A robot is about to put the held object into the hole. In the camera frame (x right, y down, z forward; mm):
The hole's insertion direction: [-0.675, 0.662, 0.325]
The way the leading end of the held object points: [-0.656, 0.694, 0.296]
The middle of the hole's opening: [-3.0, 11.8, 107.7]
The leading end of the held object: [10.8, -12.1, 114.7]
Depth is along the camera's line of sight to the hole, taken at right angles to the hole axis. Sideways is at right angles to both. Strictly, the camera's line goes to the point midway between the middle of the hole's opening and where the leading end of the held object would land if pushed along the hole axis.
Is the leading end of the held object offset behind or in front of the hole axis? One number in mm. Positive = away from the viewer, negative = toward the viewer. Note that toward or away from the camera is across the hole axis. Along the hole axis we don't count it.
15
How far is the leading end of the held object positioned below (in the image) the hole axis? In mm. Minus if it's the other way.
-8
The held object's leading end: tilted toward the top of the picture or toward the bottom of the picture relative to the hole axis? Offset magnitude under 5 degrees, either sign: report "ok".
ok
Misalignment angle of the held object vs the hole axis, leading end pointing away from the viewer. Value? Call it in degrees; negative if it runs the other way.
-2
